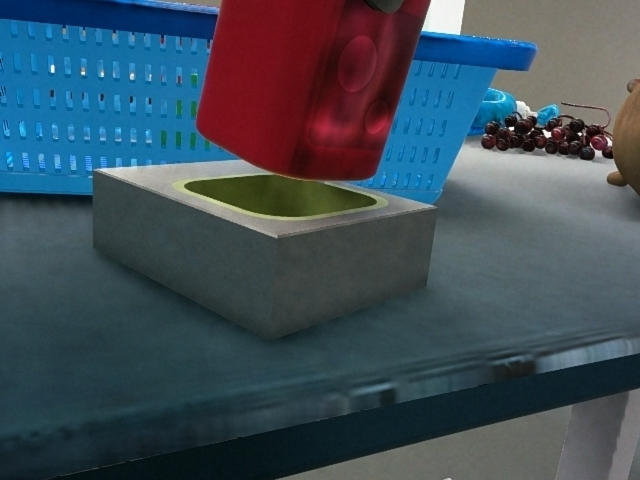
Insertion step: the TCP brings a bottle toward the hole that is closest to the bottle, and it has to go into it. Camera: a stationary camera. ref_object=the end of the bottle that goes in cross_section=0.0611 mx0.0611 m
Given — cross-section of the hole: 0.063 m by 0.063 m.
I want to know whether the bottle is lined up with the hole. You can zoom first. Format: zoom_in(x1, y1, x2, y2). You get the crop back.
zoom_in(60, 0, 430, 370)
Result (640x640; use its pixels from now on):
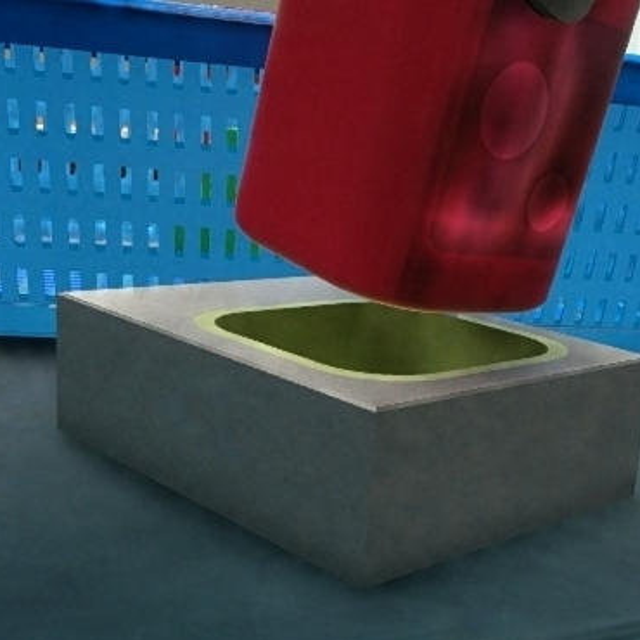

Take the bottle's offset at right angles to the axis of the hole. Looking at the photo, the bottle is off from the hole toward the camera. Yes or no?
No

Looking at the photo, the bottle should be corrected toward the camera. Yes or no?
Yes

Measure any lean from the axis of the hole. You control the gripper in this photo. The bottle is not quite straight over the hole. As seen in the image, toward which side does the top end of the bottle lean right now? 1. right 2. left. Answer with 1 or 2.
1

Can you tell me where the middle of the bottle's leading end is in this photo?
(389, 272)

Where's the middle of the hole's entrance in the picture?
(383, 333)

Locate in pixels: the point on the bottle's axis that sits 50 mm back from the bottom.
(447, 50)

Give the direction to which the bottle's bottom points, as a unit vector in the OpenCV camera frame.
[-0.27, 0.91, 0.32]

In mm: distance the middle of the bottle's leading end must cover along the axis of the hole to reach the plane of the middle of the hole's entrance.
13.3 mm

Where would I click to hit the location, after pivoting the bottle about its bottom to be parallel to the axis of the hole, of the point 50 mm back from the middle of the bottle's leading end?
(407, 42)

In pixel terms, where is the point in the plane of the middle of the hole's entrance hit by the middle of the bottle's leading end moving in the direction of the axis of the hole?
(384, 329)

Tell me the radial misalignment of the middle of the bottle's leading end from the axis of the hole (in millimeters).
5.0 mm
